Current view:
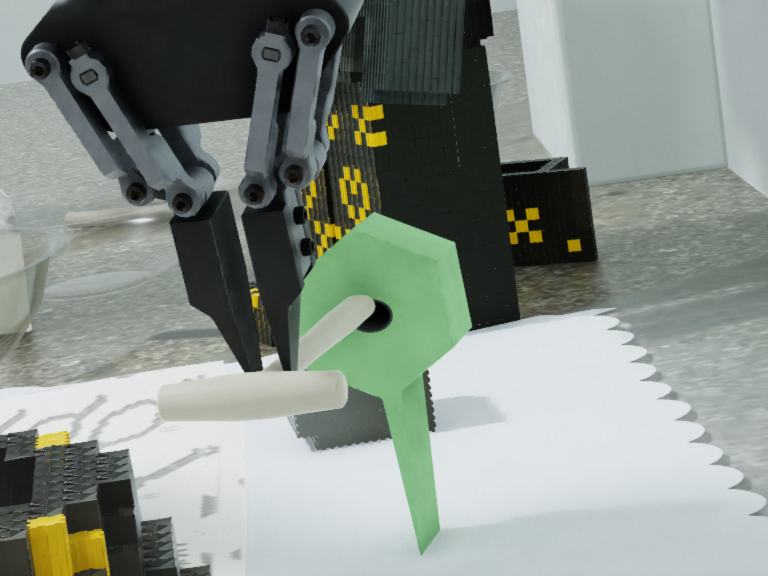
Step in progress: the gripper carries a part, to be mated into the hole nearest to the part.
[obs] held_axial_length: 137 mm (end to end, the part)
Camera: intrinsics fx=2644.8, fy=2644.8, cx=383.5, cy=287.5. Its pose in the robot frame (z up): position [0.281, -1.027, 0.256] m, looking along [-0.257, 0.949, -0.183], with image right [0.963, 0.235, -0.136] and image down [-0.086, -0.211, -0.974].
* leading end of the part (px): (362, 303)
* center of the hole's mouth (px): (370, 315)
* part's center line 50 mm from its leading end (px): (324, 336)
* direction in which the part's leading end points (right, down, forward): [0.23, -0.20, 0.95]
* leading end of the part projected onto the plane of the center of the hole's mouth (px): (367, 299)
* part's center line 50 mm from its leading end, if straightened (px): (323, 338)
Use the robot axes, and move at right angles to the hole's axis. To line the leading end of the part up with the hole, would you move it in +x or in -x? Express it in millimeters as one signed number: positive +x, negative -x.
0.3
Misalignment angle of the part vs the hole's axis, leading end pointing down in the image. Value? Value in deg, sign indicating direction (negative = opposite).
1
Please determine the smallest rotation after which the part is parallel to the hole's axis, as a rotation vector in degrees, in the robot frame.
[1, 0, 0]
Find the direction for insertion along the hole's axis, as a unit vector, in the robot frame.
[0.00, 1.00, 0.00]
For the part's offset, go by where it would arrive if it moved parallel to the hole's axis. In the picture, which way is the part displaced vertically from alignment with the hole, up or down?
Up
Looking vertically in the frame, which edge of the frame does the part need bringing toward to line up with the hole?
The bottom edge
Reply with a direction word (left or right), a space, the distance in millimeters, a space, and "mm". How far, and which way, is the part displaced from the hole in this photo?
left 1.1 mm
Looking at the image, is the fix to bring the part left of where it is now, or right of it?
The fix is to bring it right.
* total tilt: 1°
